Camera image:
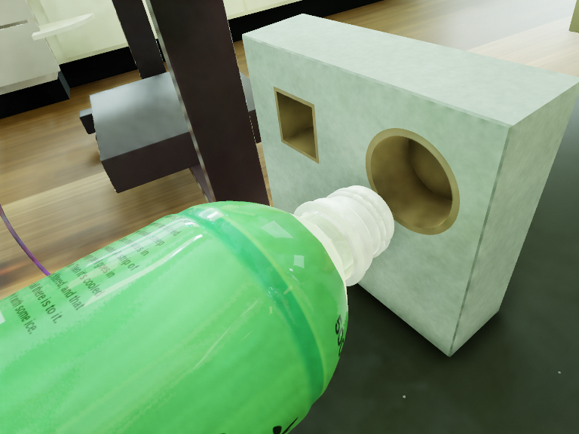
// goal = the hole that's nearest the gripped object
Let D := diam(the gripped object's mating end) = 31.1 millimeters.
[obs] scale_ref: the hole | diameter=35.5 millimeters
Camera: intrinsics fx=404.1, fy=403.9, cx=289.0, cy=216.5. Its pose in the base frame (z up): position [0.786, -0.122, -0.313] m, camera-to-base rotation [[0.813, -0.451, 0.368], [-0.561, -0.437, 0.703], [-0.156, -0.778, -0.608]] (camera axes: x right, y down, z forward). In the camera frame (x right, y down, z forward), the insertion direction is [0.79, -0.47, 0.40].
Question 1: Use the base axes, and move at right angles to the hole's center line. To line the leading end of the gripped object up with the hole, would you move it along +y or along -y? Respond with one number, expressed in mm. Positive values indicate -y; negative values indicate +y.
10

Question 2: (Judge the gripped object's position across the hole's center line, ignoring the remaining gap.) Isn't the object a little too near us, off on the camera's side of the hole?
No

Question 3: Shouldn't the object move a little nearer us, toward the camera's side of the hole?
Yes

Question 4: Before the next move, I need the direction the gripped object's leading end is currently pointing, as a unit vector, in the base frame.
[0.98, 0.19, -0.10]

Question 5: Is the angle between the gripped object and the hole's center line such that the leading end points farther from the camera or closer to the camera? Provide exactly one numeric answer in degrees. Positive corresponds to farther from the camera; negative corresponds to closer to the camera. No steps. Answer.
10.4

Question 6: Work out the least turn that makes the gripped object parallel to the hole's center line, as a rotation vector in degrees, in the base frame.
[0, -6, -9]

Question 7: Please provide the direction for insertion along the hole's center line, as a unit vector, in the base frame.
[1.00, 0.04, 0.00]
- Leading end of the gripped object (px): [365, 216]
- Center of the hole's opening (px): [407, 183]
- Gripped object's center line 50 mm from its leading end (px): [267, 288]
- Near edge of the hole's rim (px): [439, 162]
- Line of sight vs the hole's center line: 50.4°
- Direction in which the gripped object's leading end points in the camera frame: [0.70, -0.44, 0.56]
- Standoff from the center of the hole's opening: 12 mm
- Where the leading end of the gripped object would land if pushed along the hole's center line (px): [387, 201]
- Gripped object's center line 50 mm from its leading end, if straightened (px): [254, 288]
